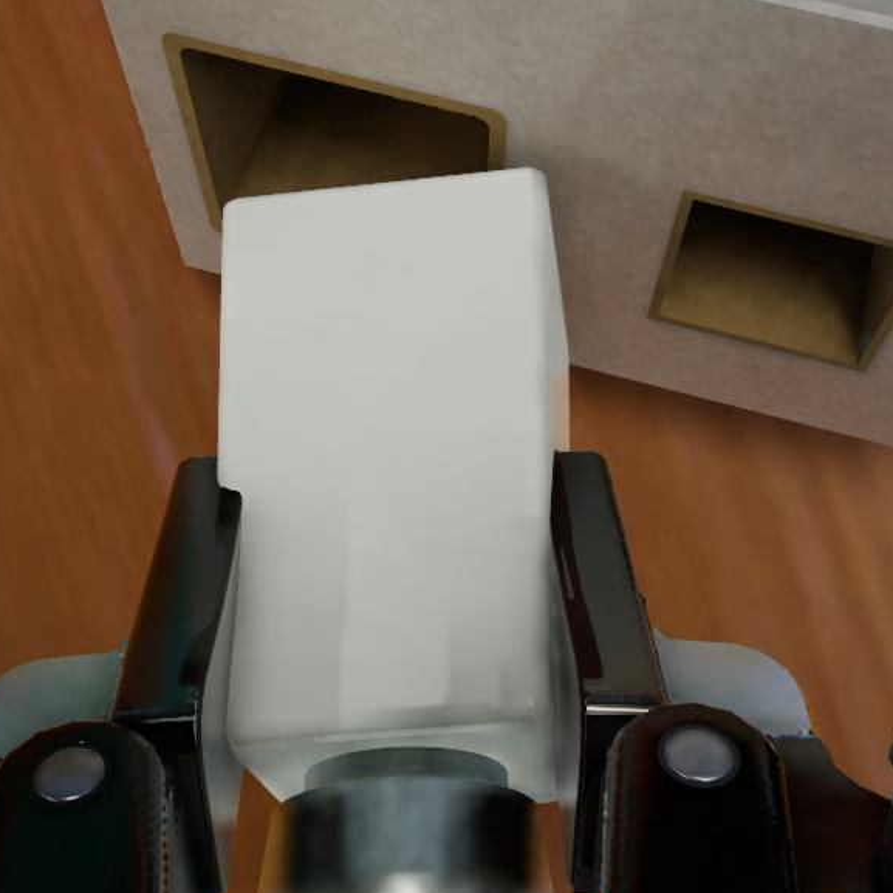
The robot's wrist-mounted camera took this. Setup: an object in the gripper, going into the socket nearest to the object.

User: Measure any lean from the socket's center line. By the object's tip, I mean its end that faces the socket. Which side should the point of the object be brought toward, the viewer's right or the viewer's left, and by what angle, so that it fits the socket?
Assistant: The viewer's right, 15°

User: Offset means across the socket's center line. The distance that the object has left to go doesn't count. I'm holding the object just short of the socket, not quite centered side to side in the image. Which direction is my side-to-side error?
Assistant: Rightward.

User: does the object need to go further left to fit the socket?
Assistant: yes

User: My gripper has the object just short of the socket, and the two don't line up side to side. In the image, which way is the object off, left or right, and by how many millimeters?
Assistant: Right, 11.6 mm

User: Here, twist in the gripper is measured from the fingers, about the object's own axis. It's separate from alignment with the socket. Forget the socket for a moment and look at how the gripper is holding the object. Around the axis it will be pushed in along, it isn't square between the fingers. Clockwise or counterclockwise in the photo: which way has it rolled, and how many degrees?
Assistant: counterclockwise, 9 degrees

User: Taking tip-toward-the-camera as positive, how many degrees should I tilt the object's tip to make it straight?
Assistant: 9 degrees

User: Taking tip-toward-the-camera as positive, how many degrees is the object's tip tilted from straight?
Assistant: -9 degrees

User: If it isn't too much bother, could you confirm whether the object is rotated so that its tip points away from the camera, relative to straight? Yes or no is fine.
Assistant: Yes

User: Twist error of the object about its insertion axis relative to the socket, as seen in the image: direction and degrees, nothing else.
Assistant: counterclockwise 10°

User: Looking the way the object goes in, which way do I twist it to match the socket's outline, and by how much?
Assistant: Clockwise, 10°
